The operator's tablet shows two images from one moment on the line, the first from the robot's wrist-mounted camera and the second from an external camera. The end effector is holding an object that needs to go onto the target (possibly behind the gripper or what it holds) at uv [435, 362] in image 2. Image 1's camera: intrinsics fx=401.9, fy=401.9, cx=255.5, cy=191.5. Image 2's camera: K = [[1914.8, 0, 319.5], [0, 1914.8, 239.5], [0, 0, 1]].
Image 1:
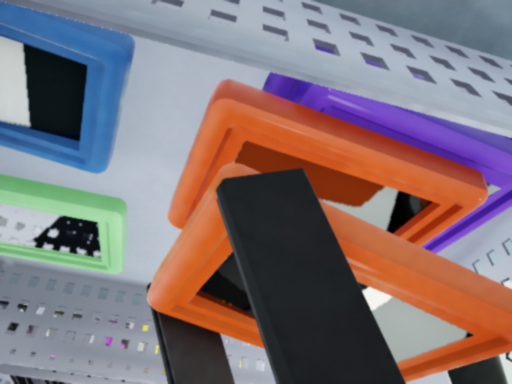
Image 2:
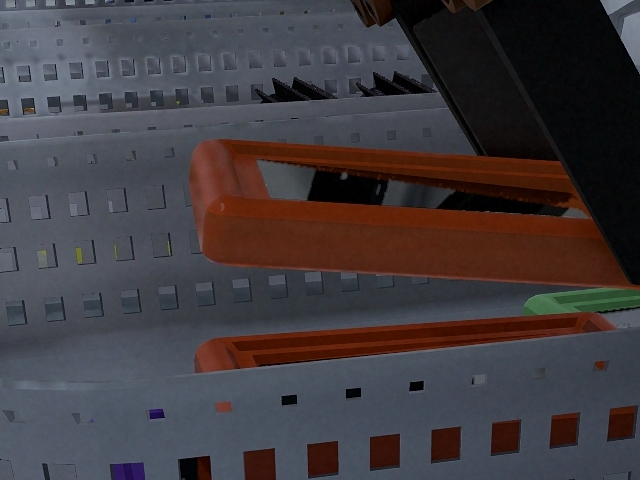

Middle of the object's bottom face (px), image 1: (326, 285)
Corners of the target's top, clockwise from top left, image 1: (218, 105), (491, 201), (373, 282), (167, 228)
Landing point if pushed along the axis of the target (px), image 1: (323, 214)
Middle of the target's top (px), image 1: (315, 216)
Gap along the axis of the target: 0.0297 m
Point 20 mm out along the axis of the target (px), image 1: (316, 261)
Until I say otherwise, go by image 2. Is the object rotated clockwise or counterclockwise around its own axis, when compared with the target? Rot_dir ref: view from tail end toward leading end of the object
Clockwise
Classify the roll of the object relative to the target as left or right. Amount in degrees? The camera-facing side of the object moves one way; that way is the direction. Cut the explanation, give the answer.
3.8° left
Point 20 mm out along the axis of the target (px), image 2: (434, 278)
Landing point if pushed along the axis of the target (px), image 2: (427, 365)
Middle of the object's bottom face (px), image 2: (426, 239)
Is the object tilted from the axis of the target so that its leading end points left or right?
Left
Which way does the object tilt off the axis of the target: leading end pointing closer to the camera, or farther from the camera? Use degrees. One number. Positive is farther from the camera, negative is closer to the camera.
-0.6
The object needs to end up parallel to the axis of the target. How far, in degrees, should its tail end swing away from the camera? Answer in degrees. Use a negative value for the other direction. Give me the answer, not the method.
-0.6
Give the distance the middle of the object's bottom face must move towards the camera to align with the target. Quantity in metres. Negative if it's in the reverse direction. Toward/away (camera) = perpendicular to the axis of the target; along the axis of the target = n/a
-0.0026
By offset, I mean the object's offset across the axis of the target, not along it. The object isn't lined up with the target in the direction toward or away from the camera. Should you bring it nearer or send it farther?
Farther
